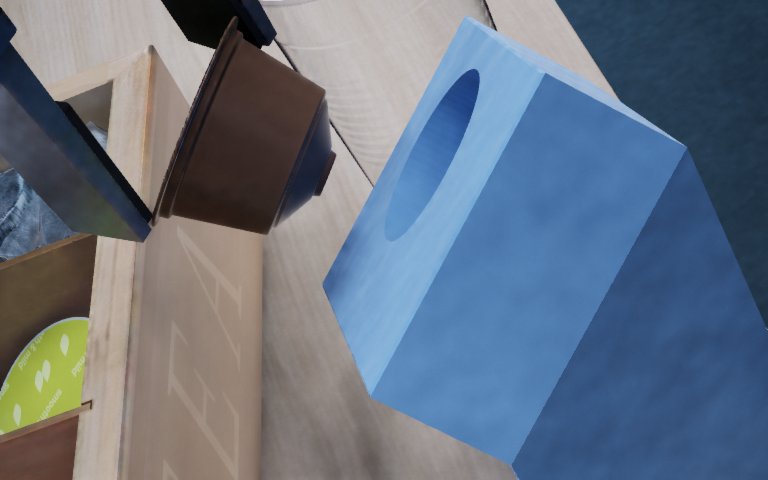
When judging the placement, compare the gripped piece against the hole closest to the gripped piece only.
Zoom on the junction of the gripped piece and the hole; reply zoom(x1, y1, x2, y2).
zoom(60, 0, 520, 460)
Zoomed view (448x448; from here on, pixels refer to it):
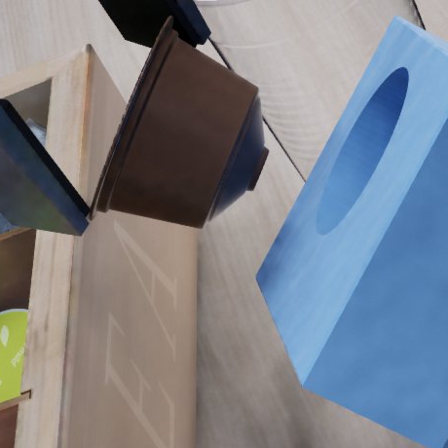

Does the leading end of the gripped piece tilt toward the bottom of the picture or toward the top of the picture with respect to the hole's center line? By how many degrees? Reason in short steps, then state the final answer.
Leading end at x=261, y=171
30 mm back along its center line: x=149, y=125
If it were straight, that would be at x=153, y=116
The difference has a component of 10.5 px toward the bottom of the picture
At about 4.06 px/mm, that's 10.5 / 4.06 = 2.6 mm
Its rear end leans asin(2.6 / 30) = 5° that way, so its leading end points toward the top of the picture
Answer: up, 5°

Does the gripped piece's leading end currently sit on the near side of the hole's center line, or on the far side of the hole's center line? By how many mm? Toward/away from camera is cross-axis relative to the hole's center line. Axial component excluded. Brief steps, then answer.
Leading end at x=261, y=171, hole at x=361, y=151
Gap along the axis ≈ 14.5 mm
Pushed straight in, it lands at x=312, y=196
Its miss has a component of 22.7 px to the far side
Scale that way ≈ 0.85 px/mm
Offset = 22.7 / 0.85 = 26.7 mm
Answer: far side, 26.7 mm

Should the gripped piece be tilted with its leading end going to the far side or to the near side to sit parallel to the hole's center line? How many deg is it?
far side, 10°
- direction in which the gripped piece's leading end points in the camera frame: [0.93, 0.37, 0.04]
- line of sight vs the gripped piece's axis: 90°
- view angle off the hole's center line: 78°
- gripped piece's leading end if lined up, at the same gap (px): x=307, y=123
